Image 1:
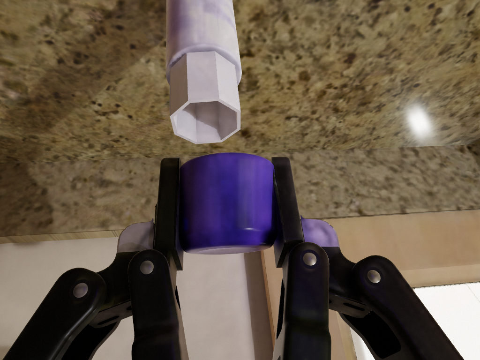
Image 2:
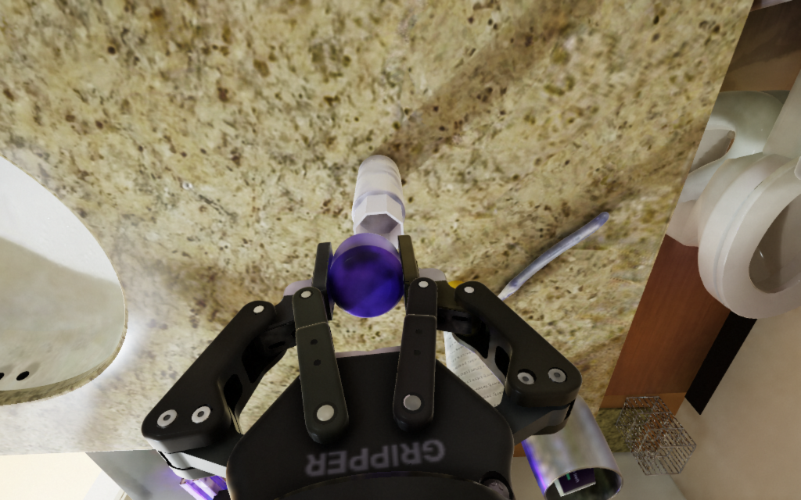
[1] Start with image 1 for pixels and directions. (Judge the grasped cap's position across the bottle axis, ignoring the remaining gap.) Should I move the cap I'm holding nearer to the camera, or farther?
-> I should move it farther.
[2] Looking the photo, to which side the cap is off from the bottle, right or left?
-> Right
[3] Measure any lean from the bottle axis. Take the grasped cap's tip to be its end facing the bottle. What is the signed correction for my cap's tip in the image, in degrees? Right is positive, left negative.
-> -2°
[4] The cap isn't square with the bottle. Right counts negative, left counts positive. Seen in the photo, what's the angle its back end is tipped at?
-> 2°
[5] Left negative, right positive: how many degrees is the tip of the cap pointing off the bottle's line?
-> 2°
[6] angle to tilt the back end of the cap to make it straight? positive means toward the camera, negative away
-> +13°
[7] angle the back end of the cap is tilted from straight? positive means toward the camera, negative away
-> -13°
